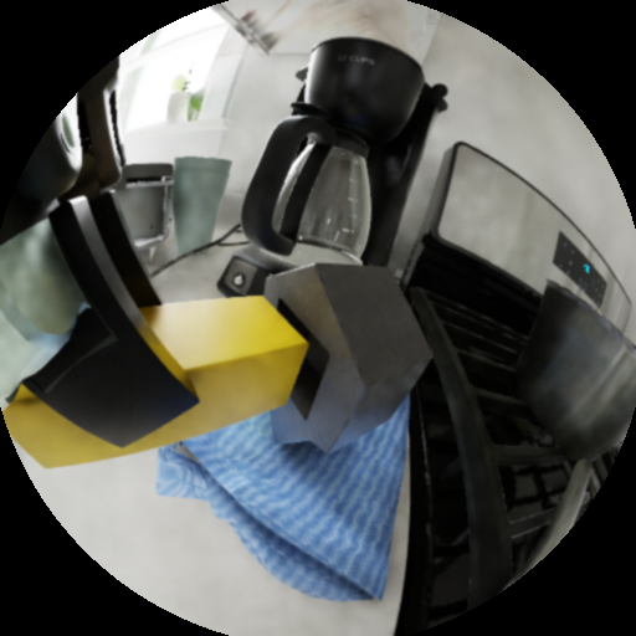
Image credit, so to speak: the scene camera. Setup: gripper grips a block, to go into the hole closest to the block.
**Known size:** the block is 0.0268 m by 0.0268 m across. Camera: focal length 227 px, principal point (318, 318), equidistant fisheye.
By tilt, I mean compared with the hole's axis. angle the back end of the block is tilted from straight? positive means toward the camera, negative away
+9°
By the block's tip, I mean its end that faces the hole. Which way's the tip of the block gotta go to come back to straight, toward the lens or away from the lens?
Toward
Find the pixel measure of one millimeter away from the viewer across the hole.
1.3
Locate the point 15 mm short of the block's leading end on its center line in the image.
(232, 359)
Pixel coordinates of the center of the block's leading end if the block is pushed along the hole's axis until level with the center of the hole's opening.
(290, 346)
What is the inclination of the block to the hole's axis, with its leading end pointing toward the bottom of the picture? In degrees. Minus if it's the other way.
-2
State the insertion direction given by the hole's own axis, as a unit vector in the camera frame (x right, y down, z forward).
[0.82, -0.11, 0.57]
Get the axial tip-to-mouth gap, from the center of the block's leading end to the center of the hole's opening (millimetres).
6
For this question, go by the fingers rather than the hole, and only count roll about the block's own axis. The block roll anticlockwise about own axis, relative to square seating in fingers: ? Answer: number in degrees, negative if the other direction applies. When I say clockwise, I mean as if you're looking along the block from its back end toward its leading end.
-2
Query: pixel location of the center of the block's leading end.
(274, 350)
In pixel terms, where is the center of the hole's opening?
(291, 359)
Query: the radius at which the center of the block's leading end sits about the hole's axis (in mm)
5
